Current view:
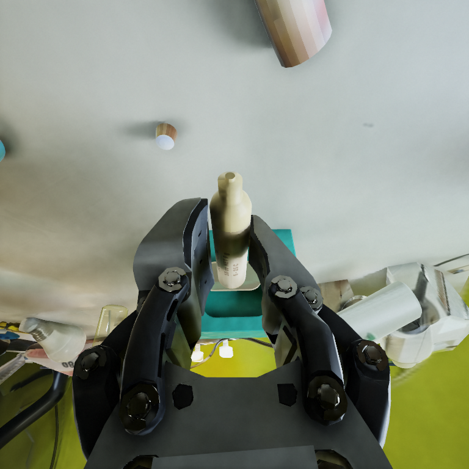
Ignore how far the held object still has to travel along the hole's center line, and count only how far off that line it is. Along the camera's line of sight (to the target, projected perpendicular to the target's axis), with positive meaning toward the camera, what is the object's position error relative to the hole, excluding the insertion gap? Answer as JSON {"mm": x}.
{"mm": -14.9}

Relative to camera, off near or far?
Far

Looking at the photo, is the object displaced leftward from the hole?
Yes

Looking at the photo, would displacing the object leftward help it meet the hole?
No
